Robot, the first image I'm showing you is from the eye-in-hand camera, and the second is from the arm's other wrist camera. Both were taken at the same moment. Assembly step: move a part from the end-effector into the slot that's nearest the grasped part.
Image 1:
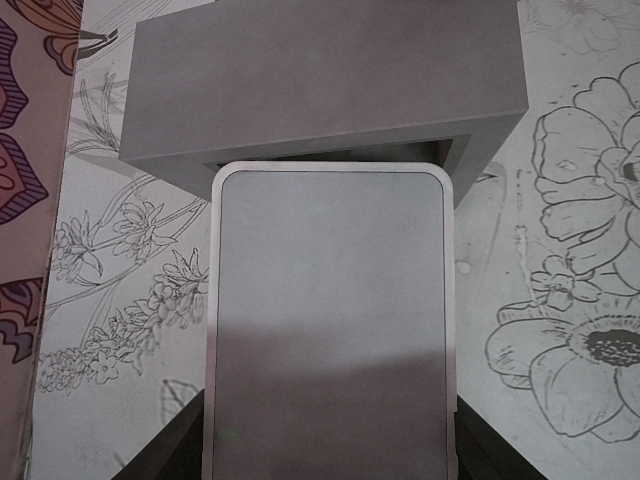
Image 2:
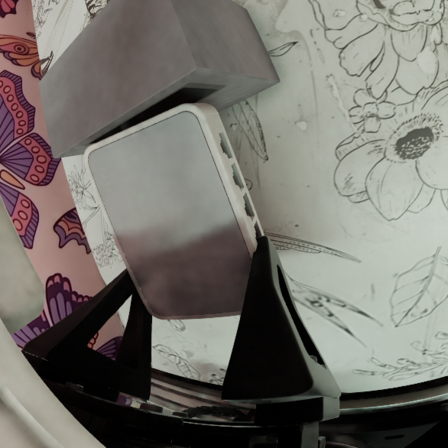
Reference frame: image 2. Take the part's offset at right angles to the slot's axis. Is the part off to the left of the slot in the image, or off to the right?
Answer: It's off to the left.
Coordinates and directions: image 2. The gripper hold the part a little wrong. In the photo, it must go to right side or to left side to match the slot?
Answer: Right side
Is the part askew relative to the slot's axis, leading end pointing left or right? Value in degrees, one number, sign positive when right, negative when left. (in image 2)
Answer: -3
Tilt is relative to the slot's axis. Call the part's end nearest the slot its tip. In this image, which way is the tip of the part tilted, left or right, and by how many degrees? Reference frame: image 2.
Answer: Left, 3 degrees
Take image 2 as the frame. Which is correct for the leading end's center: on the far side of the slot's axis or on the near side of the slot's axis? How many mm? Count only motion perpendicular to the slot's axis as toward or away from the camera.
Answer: 4.7 mm to the near side
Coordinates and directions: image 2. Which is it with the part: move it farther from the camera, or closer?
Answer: Move it farther from the camera, 4.7 mm.
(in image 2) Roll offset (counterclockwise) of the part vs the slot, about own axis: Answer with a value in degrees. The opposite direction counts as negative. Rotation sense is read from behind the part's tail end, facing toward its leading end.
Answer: -14
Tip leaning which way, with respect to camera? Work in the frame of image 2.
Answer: Toward the camera.
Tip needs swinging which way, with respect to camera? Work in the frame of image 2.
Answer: Away from the camera.
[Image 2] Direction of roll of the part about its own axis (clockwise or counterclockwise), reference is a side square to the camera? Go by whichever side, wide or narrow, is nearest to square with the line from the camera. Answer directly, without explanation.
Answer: Counterclockwise
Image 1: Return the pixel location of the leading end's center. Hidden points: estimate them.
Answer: (331, 172)
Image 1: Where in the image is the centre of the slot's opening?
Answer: (331, 170)
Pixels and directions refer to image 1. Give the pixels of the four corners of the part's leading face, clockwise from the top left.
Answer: (223, 159), (441, 161), (416, 182), (244, 181)
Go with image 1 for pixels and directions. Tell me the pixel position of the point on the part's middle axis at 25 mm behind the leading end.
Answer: (330, 252)
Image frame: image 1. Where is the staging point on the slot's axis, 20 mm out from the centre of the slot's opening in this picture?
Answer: (331, 228)
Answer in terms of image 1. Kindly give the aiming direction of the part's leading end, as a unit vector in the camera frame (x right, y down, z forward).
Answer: [0.01, -1.00, 0.07]
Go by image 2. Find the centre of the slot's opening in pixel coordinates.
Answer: (147, 119)
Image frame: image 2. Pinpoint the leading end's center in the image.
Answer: (142, 125)
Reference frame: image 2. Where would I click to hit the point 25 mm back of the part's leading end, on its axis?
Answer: (161, 175)
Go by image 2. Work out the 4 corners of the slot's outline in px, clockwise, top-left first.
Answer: (88, 143), (183, 87), (219, 89), (125, 139)
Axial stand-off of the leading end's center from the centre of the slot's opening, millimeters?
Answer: 3.1 mm
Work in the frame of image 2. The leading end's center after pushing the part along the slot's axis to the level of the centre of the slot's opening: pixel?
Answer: (140, 119)
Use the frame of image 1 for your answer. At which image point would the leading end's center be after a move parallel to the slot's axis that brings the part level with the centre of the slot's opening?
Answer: (331, 163)
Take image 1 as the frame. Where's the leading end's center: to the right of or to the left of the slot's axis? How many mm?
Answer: 0.2 mm left
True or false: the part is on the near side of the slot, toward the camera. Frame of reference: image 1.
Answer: True
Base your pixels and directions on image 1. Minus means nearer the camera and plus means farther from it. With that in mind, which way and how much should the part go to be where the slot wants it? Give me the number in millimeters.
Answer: +5.6 mm
